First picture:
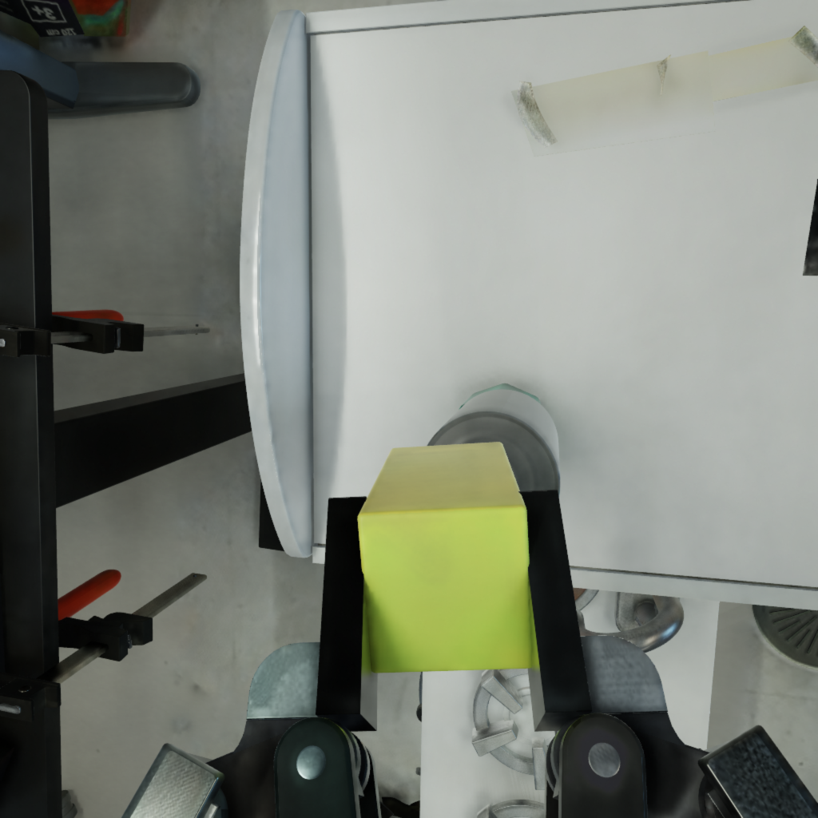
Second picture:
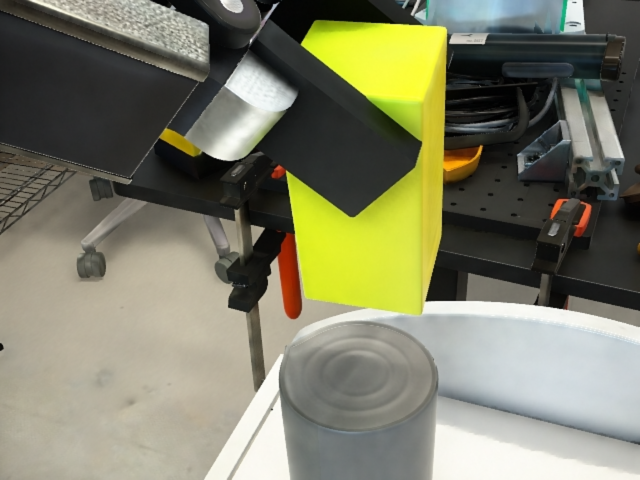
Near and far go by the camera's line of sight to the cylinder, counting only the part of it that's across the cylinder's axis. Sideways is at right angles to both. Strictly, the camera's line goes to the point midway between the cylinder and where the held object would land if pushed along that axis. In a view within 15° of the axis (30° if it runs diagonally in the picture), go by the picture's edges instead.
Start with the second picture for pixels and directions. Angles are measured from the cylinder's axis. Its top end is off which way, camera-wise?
Toward the camera.
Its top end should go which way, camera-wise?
Away from the camera.
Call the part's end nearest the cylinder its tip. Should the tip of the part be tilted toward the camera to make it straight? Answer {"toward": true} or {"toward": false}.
{"toward": true}
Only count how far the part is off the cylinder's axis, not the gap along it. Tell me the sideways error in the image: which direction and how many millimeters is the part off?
Right, 6 mm
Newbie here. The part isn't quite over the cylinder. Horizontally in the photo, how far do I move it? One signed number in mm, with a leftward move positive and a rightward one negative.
+6 mm
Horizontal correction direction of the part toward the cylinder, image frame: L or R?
L
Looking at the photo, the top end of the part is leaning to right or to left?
left
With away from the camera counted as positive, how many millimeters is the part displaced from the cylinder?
5 mm
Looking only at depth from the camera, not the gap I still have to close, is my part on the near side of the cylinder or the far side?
It's on the far side.
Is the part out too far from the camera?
Yes
